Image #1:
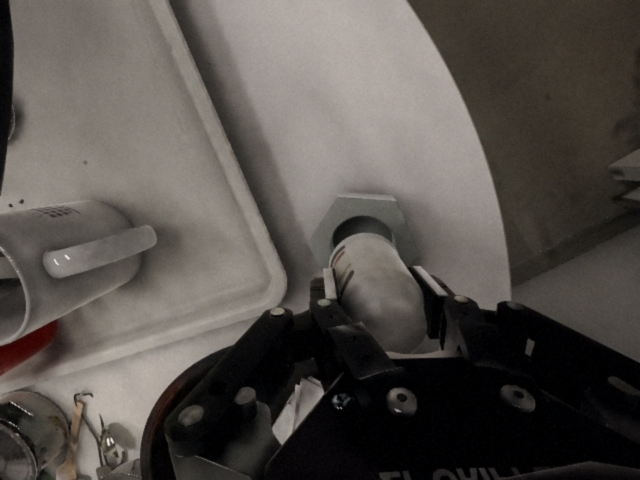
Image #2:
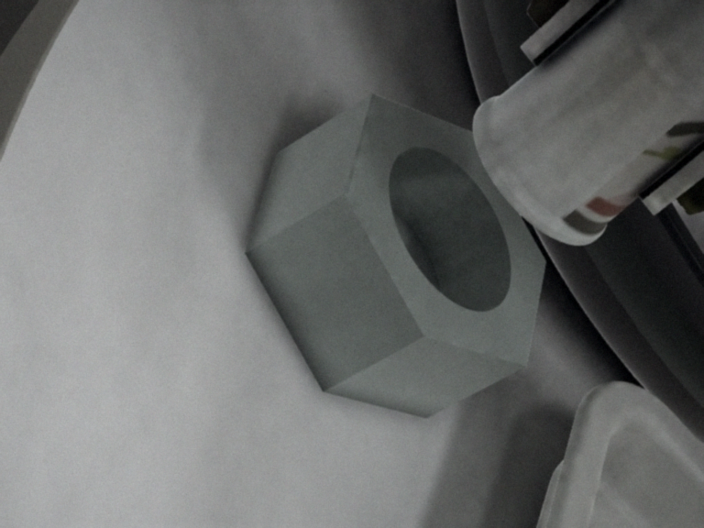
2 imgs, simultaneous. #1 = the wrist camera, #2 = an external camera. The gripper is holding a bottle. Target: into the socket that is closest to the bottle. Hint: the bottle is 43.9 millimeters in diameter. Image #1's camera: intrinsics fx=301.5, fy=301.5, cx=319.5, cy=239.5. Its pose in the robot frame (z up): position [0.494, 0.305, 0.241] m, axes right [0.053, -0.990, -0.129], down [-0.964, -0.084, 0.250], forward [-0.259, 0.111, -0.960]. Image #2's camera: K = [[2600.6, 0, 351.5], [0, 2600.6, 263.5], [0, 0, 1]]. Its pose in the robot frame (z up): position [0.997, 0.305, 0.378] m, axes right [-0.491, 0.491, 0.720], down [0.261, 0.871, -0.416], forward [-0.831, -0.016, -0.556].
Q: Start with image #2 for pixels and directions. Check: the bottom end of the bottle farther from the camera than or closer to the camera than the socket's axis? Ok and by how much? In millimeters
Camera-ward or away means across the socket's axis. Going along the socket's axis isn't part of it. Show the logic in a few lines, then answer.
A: Image #2: leading end at (535,174), socket at (451,228)
Image #1: leading end at (364,266), socket at (362,247)
Let g be the gap along the axis, d the offset away from image #2's camera, and s the offset downward in image #2
s ≈ -1.2 mm
In image #2 it looks 24.8 mm out along the axis: 0.85 g + 0.52 d = 24.8
In image #1 it looks 11.3 mm out along the axis: 0.28 g + 0.96 d - 0.09 s = 11.3
Solving: g = 26.8 mm, d = 3.8 mm
Answer: 3.8 mm farther

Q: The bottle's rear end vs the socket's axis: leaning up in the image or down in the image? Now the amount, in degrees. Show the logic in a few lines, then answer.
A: Leading end at (535,174)
50 mm back along its center line: (680,53)
If it were straight, that would be at (695,83)
The difference has a component of 33.0 px up in the image
At about 4.2 px/mm, that's 33.0 / 4.2 = 7.9 mm
Its rear end leans asin(7.9 / 50) = 9° that way, so its leading end points down in the image
Answer: 9 degrees up

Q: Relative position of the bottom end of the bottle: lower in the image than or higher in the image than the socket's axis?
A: higher
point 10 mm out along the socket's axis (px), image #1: (362,251)
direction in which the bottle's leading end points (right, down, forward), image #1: [-0.03, -0.30, 0.95]
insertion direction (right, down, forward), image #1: [0.13, -0.25, 0.96]
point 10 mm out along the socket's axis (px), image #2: (480,211)
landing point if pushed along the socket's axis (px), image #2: (456,220)
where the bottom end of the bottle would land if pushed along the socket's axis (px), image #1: (363,253)

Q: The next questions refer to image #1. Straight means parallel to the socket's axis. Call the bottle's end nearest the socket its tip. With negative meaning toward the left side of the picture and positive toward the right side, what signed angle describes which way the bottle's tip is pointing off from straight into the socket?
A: -9°

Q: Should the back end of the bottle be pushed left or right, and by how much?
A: Left, 9°
